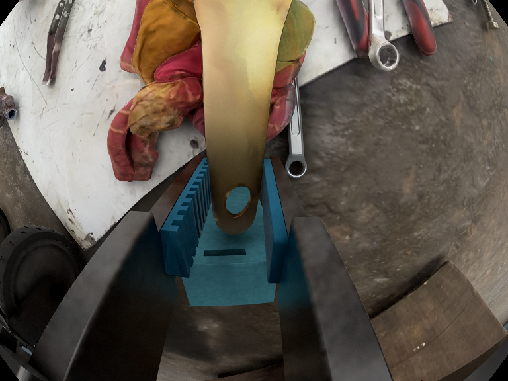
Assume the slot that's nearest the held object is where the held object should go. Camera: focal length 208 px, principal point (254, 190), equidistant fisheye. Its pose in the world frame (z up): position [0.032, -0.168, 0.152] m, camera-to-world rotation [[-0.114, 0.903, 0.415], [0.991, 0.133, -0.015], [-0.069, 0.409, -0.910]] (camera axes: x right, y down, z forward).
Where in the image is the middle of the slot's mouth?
(224, 252)

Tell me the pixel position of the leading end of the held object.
(234, 234)

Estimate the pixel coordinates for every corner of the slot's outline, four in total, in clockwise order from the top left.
(203, 250), (245, 248), (246, 254), (203, 256)

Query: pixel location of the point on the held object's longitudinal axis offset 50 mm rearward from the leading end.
(234, 120)

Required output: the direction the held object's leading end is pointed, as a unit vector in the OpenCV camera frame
[-0.04, 0.90, 0.44]

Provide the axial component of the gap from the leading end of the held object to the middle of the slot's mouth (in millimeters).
9.0 mm

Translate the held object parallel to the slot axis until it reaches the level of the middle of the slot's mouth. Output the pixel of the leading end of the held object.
(235, 249)

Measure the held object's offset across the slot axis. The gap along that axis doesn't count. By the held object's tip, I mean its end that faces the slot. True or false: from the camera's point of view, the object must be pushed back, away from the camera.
False

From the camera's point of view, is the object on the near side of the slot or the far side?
The far side.

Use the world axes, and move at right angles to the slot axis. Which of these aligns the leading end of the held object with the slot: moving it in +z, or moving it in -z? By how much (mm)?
+z, 3.3 mm

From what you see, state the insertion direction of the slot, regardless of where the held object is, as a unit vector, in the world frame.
[1.00, 0.09, 0.00]

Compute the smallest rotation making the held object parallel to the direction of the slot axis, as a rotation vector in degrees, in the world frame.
[0, -2, 1]

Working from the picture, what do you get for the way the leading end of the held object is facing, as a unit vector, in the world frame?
[1.00, 0.07, -0.03]

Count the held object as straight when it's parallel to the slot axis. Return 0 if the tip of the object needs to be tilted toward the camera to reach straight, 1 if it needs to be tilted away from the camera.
0

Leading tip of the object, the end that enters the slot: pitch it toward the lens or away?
Toward the lens

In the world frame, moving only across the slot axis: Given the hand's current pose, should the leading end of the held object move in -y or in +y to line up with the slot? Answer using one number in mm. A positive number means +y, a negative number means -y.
-4.4

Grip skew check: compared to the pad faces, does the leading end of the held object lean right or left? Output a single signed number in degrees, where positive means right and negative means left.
-1

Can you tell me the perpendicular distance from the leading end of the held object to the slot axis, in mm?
5.5 mm
